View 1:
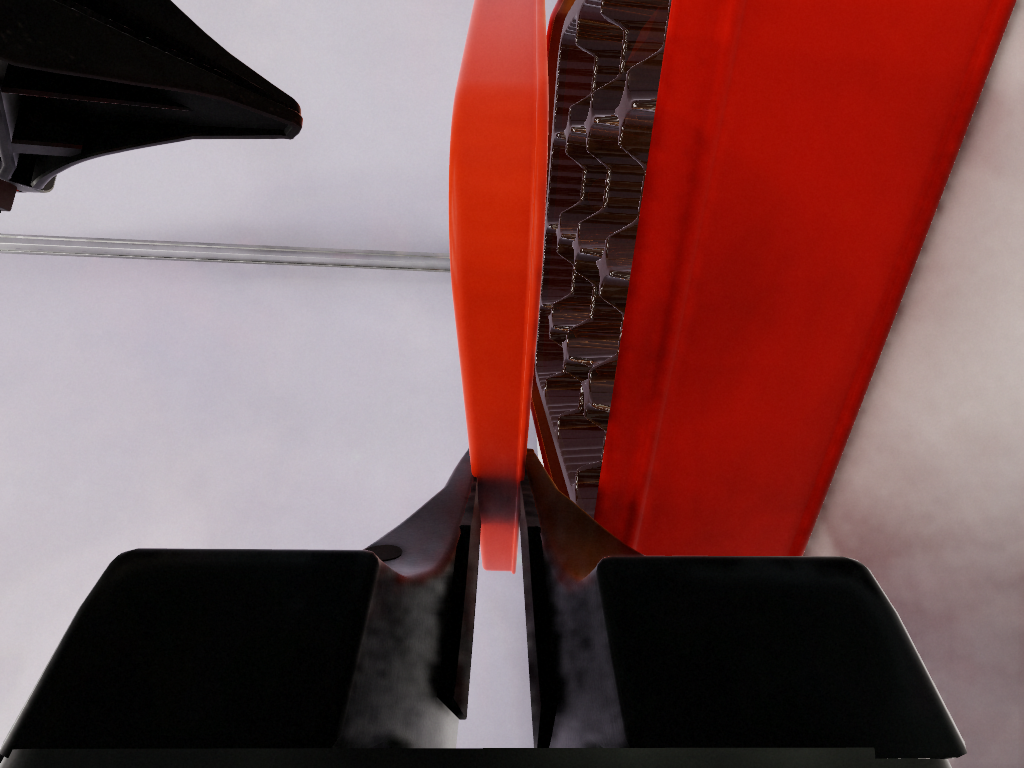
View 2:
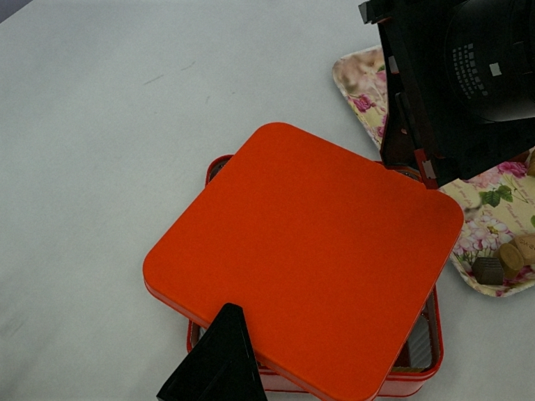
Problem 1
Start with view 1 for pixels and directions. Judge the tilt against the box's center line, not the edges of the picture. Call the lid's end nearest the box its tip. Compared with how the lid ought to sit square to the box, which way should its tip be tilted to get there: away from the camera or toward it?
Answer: Away from the camera
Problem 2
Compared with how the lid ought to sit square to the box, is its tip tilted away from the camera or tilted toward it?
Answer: Toward it
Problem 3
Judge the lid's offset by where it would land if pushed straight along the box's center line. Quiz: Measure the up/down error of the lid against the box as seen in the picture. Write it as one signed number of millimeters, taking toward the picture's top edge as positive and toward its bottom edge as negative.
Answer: -7 mm
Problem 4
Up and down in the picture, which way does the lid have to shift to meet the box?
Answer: Up
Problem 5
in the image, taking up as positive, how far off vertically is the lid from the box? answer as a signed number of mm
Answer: -7 mm
